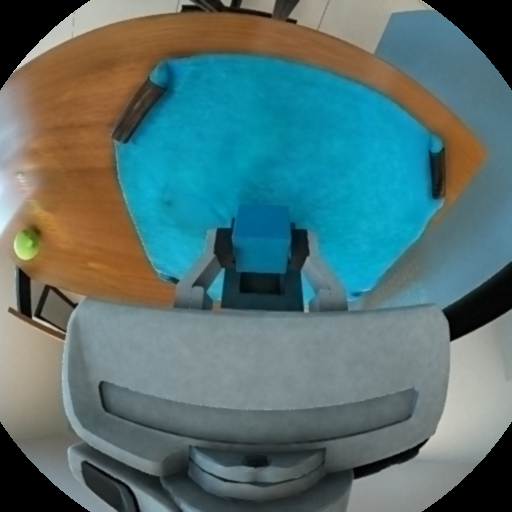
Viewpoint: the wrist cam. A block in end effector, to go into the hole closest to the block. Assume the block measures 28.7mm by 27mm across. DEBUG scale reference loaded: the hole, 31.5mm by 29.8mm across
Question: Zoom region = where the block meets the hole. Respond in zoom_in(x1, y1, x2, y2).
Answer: zoom_in(190, 190, 320, 320)
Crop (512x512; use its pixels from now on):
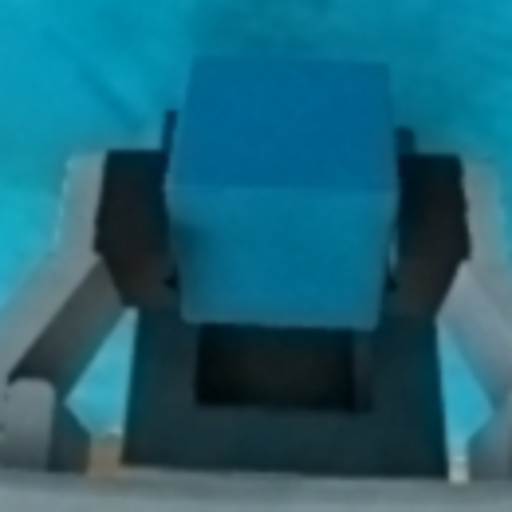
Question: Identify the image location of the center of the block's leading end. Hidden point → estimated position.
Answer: x=283, y=256
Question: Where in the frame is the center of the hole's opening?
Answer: x=283, y=333
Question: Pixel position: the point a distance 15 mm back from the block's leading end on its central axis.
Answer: x=284, y=190
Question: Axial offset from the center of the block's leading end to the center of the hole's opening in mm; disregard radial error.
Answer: 23.3 mm
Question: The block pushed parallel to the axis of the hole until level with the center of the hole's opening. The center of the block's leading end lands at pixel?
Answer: x=270, y=331
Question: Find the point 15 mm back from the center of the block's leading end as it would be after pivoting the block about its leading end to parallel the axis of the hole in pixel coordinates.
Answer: x=293, y=194
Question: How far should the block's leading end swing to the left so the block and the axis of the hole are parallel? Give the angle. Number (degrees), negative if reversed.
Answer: +5
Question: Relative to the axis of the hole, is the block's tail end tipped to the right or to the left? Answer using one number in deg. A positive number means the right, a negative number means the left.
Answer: -5
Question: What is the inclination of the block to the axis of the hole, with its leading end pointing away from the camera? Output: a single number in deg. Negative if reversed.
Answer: -2
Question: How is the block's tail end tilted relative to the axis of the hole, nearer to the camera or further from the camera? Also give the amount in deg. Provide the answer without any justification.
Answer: 2 degrees further
